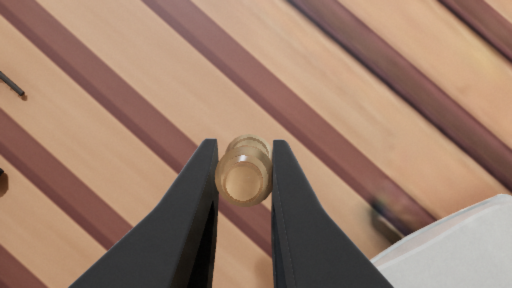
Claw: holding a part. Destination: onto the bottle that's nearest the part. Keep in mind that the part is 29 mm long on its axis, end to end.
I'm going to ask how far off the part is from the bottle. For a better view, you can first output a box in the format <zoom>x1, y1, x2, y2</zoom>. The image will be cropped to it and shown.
<zoom>190, 110, 310, 230</zoom>
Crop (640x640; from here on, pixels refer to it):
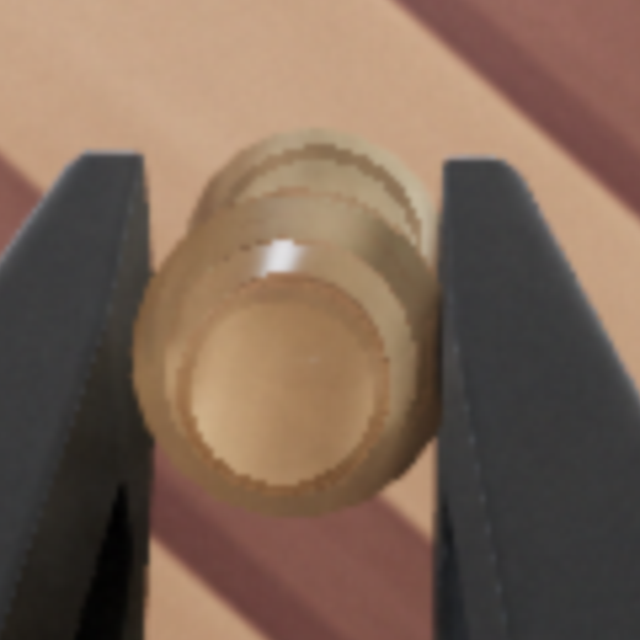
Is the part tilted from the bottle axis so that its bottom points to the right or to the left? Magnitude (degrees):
right, 1°
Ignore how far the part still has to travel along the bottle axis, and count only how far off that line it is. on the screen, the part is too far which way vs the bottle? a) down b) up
a
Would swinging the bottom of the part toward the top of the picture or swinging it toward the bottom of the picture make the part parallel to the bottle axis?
down
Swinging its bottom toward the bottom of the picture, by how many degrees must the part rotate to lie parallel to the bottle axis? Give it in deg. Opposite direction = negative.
5
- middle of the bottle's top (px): x=317, y=251
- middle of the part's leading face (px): x=300, y=333
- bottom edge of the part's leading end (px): x=300, y=479
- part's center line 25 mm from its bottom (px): x=283, y=382
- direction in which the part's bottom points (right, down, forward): [0.01, -0.02, 1.00]
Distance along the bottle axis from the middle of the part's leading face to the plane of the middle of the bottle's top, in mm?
Unclear from nearly end-on: about 0 to 5 mm. A look from the side would help.
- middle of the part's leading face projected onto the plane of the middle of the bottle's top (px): x=300, y=334
